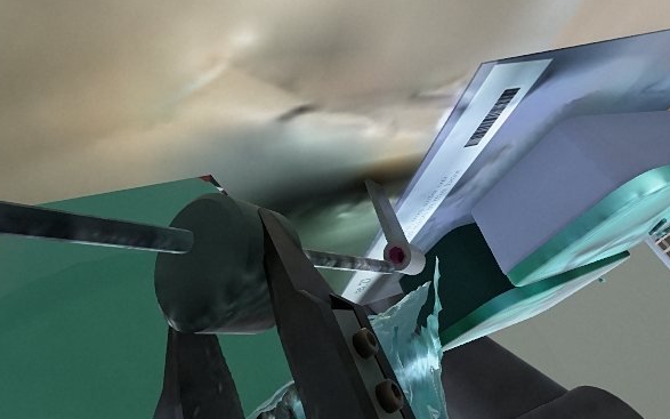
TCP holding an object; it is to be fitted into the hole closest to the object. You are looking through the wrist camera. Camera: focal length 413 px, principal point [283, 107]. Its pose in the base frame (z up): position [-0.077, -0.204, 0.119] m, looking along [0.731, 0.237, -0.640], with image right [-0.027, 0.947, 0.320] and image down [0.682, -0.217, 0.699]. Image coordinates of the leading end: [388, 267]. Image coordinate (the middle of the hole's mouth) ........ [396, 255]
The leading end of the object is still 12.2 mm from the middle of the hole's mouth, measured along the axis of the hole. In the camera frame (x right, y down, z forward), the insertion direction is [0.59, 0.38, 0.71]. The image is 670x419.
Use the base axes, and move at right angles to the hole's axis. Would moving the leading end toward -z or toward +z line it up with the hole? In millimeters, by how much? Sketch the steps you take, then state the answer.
Move toward the bottom of the picture ≈ -7.4 mm, along [0.44, -0.52, 0.74]
Move away from the viewer ≈ 2.2 mm, along [0.48, -0.56, -0.68]
z: -7.4 × 0.74 + 2.2 × -0.68 = -7.0 mm
Answer: -z, 7.0 mm

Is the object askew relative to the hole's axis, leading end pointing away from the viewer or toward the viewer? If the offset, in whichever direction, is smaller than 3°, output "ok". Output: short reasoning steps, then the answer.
If it were straight, the object would be seen about 24° from end-on
It's seen about 25° from end-on
Its tail end leans 25 - 24 = 1° away from the viewer, so its leading end points toward the viewer
Answer: ok

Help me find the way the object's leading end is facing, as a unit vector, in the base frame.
[0.75, 0.66, 0.02]

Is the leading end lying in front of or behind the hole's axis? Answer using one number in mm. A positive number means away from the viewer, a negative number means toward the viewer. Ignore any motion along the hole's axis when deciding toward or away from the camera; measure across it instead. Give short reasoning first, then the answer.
Leading end at [388, 267], hole at [396, 255]
Gap along the axis ≈ 12.2 mm
Pushed straight in, it lands at [398, 270]
Its miss has a component of 4.0 px toward the viewer
Scale that way ≈ 1.79 px/mm
Offset = 4.0 / 1.79 = 2.2 mm
Answer: -2.2

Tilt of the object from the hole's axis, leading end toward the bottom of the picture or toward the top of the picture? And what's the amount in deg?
0°

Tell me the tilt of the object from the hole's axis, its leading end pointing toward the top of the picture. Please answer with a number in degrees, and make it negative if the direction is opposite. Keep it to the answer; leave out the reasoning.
0

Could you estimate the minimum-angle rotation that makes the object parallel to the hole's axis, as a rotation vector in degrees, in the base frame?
[-1, 1, -1]

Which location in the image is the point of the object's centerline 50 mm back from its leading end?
[338, 254]

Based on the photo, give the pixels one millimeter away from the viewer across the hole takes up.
1.8

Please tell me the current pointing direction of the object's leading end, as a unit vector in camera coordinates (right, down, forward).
[0.61, 0.38, 0.69]

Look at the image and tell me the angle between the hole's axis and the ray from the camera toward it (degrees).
23°

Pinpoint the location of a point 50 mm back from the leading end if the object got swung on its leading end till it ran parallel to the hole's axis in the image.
[341, 255]
